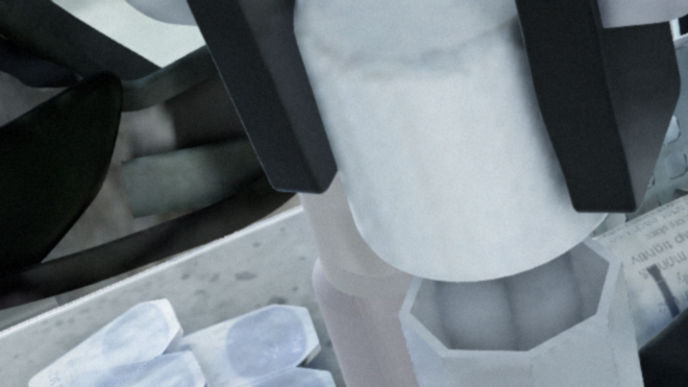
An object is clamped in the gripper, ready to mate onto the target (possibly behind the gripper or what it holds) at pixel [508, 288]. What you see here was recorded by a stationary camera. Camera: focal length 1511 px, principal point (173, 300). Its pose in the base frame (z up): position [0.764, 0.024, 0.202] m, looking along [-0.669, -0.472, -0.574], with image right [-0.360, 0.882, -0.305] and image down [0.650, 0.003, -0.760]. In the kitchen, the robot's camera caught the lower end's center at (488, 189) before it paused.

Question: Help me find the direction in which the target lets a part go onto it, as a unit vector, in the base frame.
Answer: [0.00, 0.00, -1.00]

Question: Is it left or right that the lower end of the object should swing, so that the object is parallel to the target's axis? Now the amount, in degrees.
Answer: left, 2 degrees

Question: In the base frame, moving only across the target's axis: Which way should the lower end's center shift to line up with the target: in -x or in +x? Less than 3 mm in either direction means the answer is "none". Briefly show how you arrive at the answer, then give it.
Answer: Move right ≈ -0.3 mm, along [-0.34, 0.94, 0.00]
Move away from the camera ≈ -5.0 mm, along [-0.94, -0.34, 0.00]
x: -0.3 × -0.34 + -5.0 × -0.94 = 4.8 mm
=> +x

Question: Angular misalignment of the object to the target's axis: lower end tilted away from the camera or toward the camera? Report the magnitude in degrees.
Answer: away, 8 degrees

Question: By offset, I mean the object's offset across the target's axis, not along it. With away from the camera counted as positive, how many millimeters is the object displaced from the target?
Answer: 5.0 mm

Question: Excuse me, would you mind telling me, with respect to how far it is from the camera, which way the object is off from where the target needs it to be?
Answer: Too far from the camera
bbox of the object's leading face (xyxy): [358, 100, 626, 289]
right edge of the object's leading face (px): (623, 154)
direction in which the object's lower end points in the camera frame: [0.34, 0.66, 0.67]
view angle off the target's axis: 52 degrees
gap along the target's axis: 12.2 mm
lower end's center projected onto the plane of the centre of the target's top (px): (505, 264)
